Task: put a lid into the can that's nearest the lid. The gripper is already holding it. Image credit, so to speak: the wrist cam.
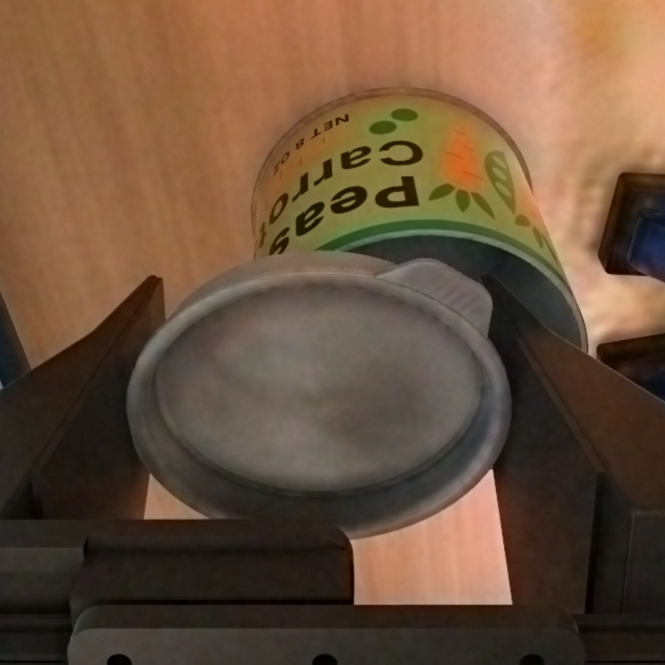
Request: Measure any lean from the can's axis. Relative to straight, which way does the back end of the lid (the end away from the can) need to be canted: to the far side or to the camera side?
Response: Camera side

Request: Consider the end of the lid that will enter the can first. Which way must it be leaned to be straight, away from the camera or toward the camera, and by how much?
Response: Away from the camera, 2°

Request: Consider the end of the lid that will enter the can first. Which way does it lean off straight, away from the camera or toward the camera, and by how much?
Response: Toward the camera, 2°

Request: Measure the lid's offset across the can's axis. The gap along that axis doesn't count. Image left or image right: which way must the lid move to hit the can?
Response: Image right

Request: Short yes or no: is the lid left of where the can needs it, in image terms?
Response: Yes

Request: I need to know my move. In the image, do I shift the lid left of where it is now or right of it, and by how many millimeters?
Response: Right of it, 17.8 mm

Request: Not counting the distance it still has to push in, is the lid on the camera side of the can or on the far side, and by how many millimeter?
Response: On the camera side, 4.7 mm.
